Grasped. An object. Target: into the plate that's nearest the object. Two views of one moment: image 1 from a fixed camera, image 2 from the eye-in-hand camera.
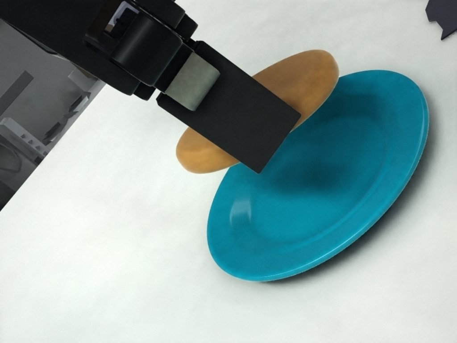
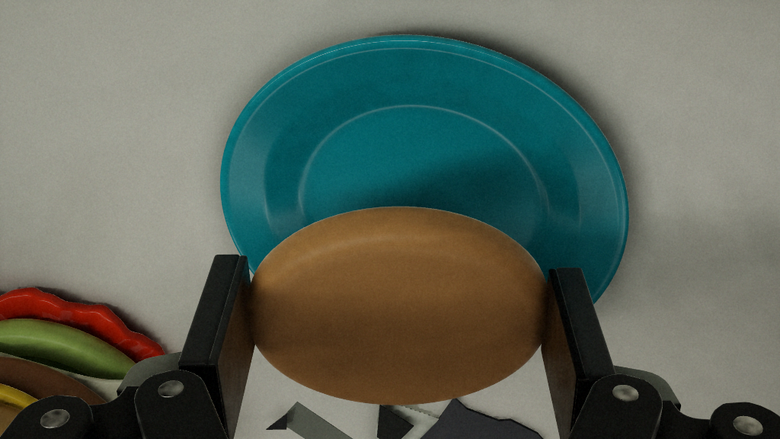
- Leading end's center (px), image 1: (262, 121)
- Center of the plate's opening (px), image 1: (304, 166)
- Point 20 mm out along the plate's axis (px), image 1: (272, 132)
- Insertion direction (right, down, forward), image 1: [0.65, 0.62, 0.44]
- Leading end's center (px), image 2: (398, 297)
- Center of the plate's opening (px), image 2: (415, 223)
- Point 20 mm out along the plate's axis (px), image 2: (404, 278)
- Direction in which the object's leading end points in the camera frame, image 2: [0.00, -0.76, 0.66]
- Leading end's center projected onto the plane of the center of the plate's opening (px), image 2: (414, 223)
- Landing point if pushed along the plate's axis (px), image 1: (304, 166)
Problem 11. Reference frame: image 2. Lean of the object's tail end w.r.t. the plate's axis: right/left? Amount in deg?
Right, 10°
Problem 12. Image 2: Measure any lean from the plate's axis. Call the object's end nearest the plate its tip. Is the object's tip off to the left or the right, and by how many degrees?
The left, 10°
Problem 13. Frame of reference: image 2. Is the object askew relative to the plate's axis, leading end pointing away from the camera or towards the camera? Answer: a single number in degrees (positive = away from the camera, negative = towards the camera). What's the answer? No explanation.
-9
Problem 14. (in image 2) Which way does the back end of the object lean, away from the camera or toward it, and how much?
Away from the camera, 9 degrees.
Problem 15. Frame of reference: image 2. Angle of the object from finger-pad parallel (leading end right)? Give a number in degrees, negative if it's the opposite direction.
-1
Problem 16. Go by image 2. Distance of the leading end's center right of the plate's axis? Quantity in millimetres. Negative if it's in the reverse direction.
-0.4
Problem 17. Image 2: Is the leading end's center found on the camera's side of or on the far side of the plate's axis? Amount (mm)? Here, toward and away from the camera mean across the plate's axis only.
Far side, 0.1 mm
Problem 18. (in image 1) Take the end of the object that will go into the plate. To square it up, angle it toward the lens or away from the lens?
Away from the lens
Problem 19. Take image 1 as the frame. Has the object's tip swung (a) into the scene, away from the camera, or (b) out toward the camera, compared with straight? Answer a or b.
b
